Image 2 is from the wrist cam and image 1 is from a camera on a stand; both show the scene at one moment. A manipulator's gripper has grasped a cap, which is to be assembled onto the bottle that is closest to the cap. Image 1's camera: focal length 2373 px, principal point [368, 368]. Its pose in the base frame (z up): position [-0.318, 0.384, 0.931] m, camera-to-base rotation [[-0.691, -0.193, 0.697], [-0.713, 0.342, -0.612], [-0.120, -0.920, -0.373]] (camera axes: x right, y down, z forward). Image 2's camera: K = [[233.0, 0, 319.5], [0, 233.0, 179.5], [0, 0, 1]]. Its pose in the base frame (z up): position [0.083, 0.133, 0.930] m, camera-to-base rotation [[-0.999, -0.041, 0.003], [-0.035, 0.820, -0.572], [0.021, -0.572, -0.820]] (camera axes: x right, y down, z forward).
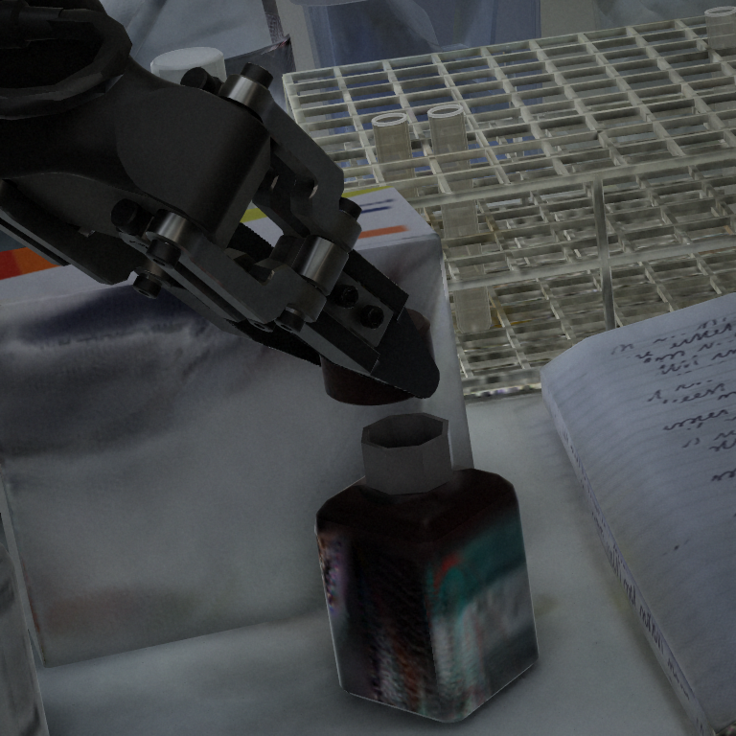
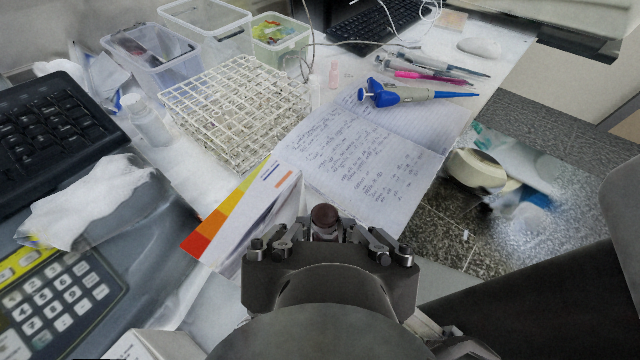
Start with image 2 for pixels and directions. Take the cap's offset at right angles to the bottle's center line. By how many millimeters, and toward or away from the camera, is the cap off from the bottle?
1.7 mm toward the camera.
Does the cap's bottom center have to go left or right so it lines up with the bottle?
right
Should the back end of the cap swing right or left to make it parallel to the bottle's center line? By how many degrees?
0°
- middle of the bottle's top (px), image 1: [405, 431]
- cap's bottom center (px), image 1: [381, 383]
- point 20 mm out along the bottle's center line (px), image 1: [395, 355]
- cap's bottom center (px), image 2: [324, 221]
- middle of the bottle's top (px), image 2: [328, 225]
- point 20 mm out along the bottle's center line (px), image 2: [329, 216]
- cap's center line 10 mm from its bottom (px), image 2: [324, 217]
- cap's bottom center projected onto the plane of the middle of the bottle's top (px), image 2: [323, 226]
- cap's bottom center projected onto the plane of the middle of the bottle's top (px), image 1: [387, 429]
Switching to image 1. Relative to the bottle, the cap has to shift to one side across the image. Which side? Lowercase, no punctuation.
right
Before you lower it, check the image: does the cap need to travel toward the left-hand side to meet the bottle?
No
